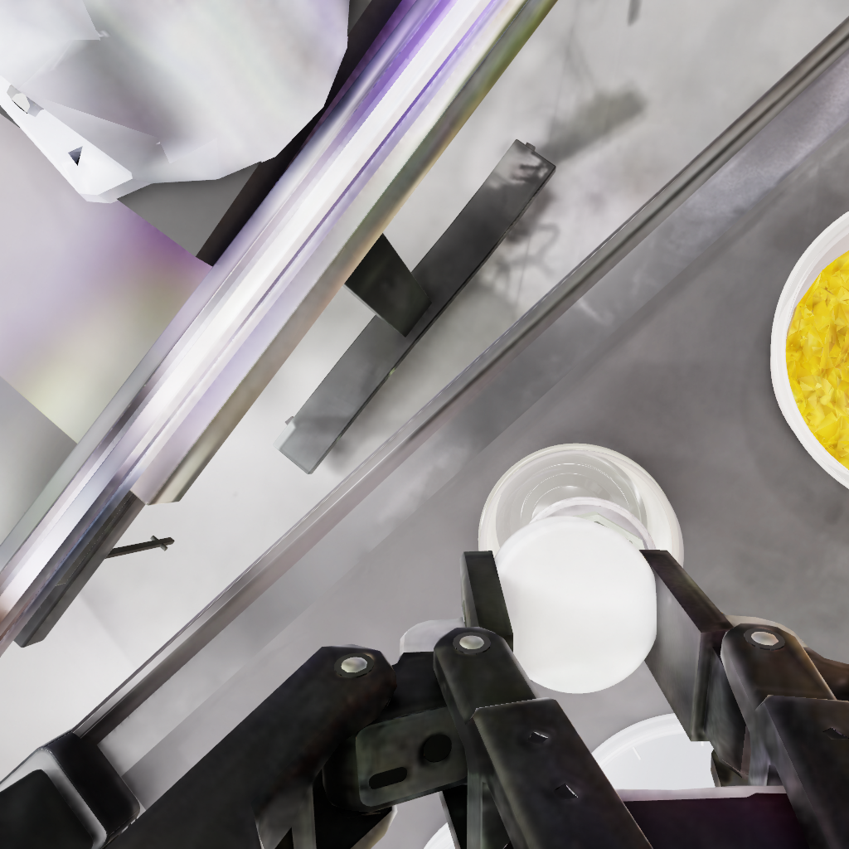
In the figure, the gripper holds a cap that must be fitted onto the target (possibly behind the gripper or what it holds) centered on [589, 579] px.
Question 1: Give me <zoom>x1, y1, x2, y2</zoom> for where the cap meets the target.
<zoom>410, 450, 730, 770</zoom>
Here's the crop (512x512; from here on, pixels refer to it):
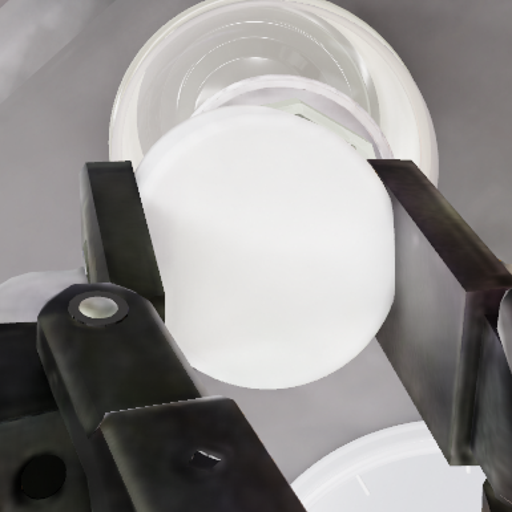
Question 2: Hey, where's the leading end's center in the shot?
(246, 232)
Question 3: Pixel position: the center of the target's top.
(286, 206)
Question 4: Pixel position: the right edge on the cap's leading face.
(375, 233)
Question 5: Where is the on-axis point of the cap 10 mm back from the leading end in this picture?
(260, 244)
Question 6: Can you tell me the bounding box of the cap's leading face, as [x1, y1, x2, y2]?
[120, 104, 374, 362]
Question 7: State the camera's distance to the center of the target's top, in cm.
17.5 cm
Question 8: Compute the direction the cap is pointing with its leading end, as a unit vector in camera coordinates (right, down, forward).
[0.01, 0.08, 1.00]
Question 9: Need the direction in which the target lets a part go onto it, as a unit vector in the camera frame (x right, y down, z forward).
[0.16, 0.04, 0.99]
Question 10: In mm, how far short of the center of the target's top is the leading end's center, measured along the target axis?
Unclear when looking along the axis: probably 0 to 17 mm. A side view would settle it.
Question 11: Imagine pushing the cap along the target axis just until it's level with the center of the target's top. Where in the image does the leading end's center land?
(245, 223)
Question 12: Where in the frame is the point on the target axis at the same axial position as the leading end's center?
(289, 214)
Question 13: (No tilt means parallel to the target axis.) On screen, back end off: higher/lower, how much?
Higher, 2°
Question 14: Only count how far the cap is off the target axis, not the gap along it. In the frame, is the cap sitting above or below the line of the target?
Below
